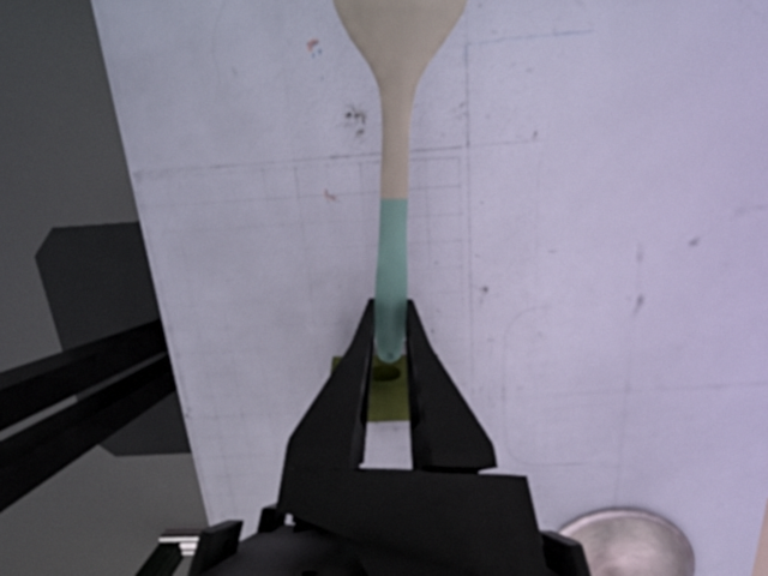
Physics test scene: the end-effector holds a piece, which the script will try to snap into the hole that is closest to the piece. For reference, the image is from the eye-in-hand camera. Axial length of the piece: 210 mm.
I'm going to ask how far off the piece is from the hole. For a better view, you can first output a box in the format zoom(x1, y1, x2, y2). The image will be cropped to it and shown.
zoom(310, 250, 470, 410)
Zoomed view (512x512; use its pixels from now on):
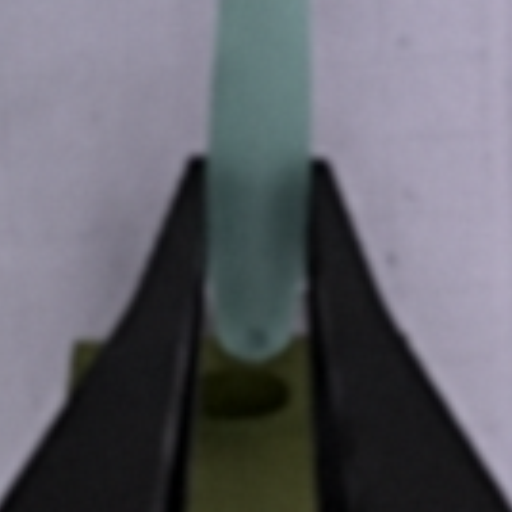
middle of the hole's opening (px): (236, 393)
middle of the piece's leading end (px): (253, 355)
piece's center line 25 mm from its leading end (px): (256, 272)
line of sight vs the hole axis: 35°
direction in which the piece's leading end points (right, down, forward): [-0.01, 0.79, 0.61]
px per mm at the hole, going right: 4.9
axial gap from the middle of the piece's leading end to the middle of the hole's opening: 6.8 mm
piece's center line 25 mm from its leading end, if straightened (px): (256, 269)
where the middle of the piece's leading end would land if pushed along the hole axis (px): (252, 375)

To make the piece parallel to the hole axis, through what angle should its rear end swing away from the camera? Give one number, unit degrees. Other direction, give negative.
1

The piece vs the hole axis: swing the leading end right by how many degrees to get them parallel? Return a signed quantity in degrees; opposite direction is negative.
0

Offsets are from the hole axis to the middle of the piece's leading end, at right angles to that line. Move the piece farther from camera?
No
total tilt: 1°
